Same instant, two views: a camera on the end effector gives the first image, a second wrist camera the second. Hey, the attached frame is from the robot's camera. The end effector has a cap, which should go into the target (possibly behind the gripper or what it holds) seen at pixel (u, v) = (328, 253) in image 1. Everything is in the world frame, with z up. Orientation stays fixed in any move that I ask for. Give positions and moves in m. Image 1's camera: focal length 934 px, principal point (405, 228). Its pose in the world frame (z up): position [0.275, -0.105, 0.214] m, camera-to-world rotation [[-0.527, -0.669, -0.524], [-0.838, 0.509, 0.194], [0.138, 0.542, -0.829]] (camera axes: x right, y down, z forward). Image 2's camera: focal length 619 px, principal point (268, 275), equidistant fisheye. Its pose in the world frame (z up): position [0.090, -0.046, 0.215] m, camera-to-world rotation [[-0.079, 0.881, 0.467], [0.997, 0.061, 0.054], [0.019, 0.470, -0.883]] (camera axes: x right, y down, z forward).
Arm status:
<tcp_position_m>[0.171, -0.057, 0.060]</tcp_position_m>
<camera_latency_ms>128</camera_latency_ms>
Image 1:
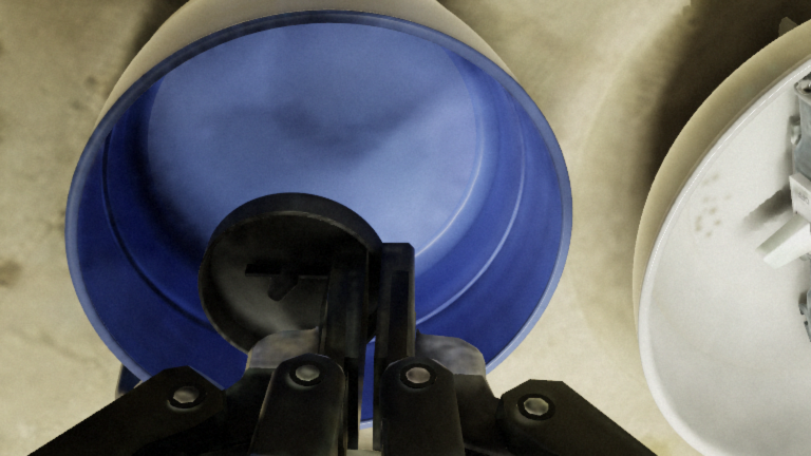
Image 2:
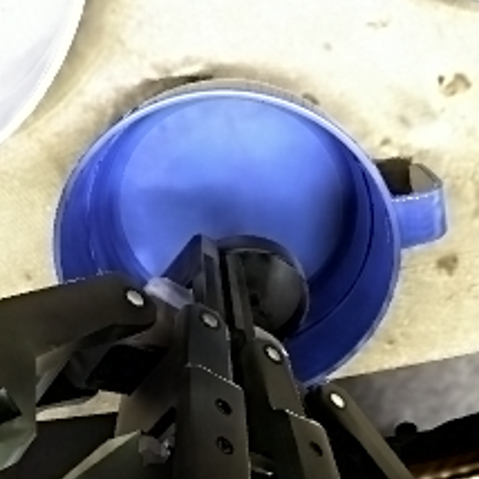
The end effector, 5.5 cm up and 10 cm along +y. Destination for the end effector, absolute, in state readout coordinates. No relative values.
[0.171, 0.043, 0.115]
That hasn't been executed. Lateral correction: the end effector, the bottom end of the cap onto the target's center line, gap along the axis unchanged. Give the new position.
[0.167, -0.062, 0.060]
